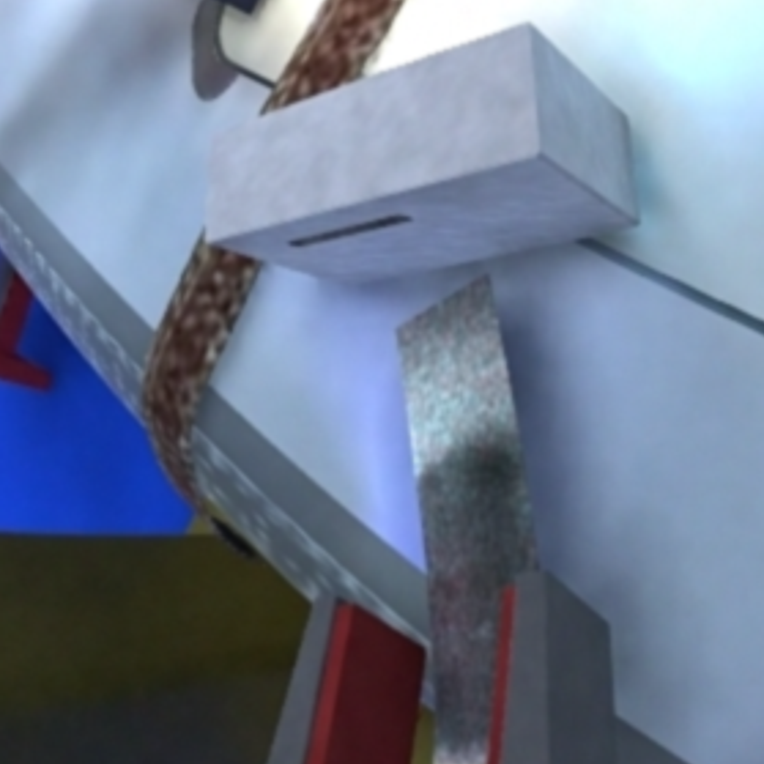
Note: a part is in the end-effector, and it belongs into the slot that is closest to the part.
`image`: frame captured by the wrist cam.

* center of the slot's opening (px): (346, 231)
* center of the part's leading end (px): (439, 302)
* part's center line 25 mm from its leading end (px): (452, 428)
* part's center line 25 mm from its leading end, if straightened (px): (444, 434)
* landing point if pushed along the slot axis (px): (437, 235)

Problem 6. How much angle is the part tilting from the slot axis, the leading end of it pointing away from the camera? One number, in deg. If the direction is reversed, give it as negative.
+13.7

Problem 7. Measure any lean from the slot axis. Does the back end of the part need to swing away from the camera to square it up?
Yes

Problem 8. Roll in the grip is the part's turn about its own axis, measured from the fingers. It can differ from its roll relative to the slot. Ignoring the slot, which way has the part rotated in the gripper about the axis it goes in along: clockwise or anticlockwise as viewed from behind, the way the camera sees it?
anticlockwise

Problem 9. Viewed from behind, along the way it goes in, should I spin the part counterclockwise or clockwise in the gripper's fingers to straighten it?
clockwise

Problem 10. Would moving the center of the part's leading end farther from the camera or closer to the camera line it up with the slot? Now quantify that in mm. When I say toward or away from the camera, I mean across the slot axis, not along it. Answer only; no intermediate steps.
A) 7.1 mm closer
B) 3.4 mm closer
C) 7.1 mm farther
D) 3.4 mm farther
B

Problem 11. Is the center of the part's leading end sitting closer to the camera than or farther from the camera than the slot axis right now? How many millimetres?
3.4 mm farther

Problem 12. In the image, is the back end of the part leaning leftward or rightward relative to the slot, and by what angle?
Rightward, 2.4°

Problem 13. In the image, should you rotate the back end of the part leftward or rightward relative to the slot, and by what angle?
Leftward, 2.4°

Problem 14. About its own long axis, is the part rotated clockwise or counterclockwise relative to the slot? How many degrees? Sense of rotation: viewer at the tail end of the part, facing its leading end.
14.5° counterclockwise

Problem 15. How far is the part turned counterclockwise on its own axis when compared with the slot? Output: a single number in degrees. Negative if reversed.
+14.5
